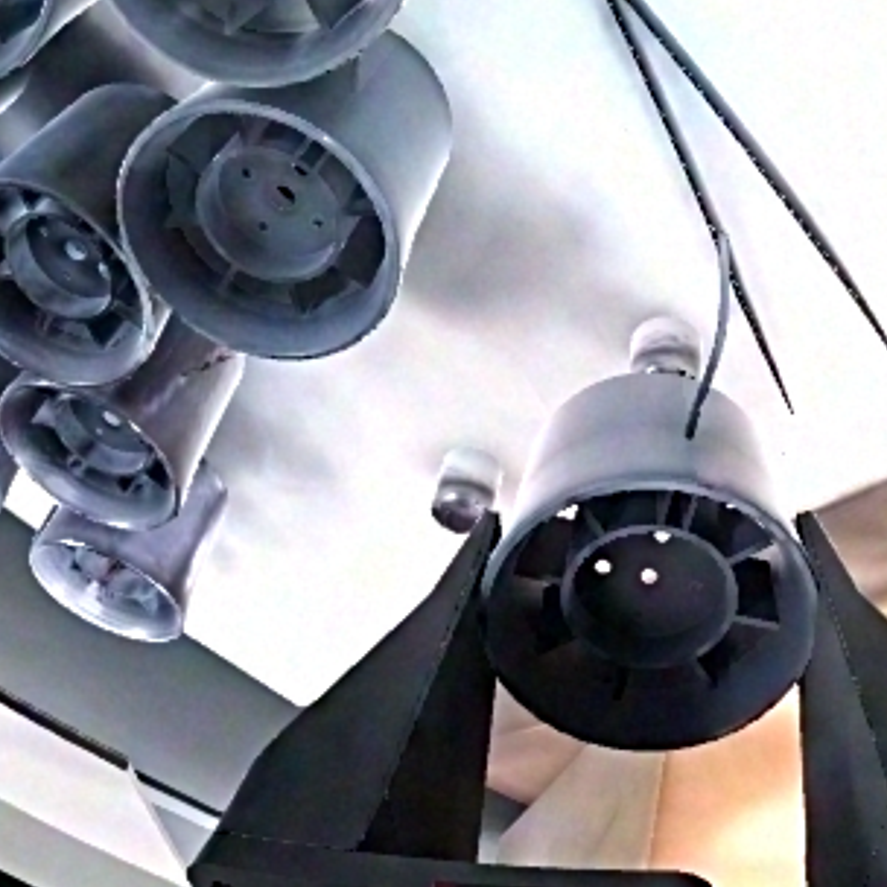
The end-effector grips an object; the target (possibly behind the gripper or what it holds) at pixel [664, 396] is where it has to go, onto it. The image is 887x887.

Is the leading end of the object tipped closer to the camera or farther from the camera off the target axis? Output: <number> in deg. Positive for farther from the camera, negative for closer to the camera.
+21

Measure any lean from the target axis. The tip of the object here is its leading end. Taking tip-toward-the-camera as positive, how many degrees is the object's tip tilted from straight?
-21 degrees

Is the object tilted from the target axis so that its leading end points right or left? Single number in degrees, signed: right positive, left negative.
-2

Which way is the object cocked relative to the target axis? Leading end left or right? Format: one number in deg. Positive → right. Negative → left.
-2

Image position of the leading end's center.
[649, 486]

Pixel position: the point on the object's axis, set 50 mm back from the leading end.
[649, 631]

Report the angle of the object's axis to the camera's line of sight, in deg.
28°

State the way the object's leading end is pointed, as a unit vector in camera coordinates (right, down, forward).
[0.09, -0.43, 0.90]

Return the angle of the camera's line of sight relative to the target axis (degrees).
43°

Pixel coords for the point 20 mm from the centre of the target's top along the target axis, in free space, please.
[659, 459]

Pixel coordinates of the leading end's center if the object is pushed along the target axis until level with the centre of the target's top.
[656, 397]

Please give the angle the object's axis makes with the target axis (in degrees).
21°
